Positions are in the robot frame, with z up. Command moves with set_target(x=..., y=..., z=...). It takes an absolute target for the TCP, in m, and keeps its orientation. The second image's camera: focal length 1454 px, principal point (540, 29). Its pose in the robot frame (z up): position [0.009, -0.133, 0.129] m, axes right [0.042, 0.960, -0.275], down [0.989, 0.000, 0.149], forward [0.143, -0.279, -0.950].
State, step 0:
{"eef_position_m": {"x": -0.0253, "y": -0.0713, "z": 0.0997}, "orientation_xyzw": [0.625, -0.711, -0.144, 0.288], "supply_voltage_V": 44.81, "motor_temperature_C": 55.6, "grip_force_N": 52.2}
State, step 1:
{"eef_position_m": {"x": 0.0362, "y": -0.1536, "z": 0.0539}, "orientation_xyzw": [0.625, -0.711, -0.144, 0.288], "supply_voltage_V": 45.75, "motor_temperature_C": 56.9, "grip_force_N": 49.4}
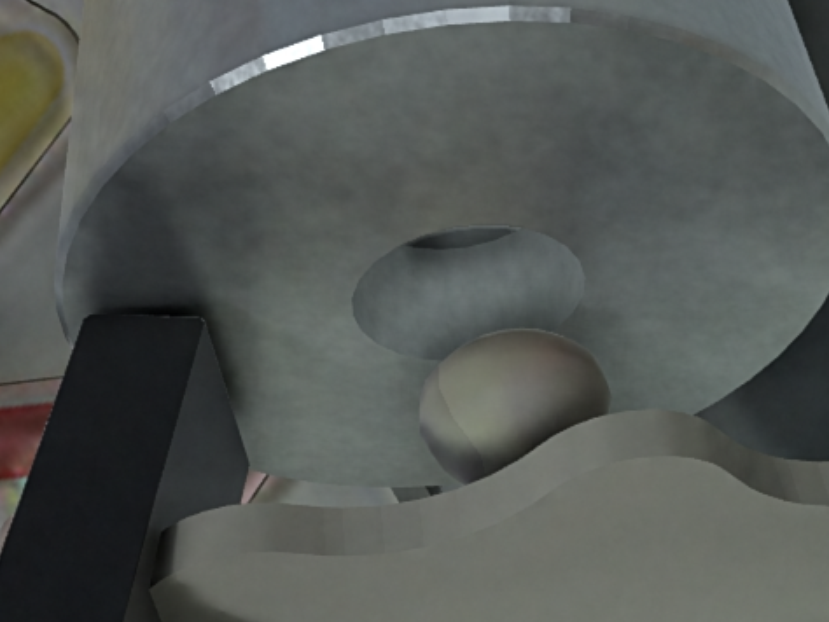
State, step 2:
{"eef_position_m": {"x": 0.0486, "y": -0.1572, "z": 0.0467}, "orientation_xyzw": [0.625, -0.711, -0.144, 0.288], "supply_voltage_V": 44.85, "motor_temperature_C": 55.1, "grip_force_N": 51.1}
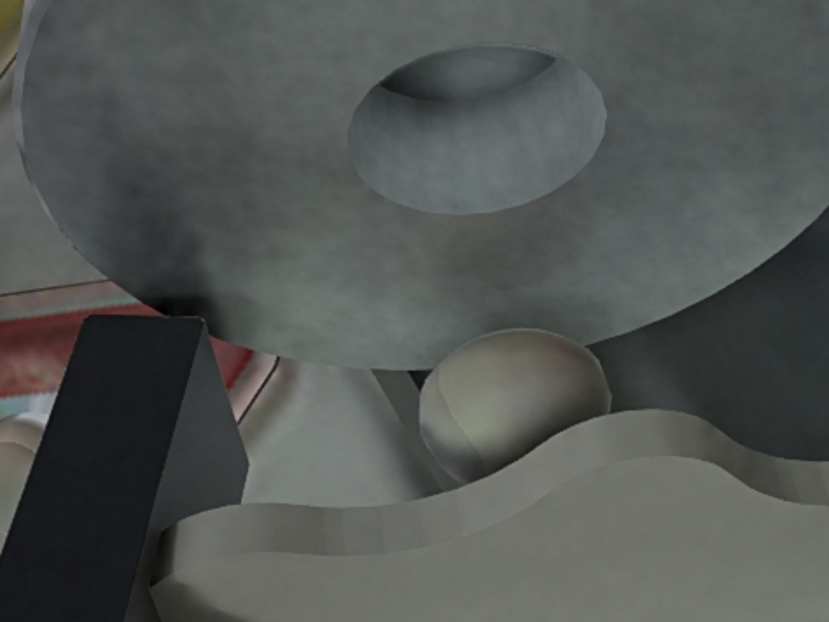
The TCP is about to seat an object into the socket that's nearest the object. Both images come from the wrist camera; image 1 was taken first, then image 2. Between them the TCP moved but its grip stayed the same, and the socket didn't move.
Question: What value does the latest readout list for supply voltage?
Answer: 44.85 V
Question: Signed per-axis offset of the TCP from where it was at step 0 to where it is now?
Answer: {"x": 0.0739, "y": -0.0859, "z": -0.0530}
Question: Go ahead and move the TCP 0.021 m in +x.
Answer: set_target(x=0.0696, y=-0.1572, z=0.0467)
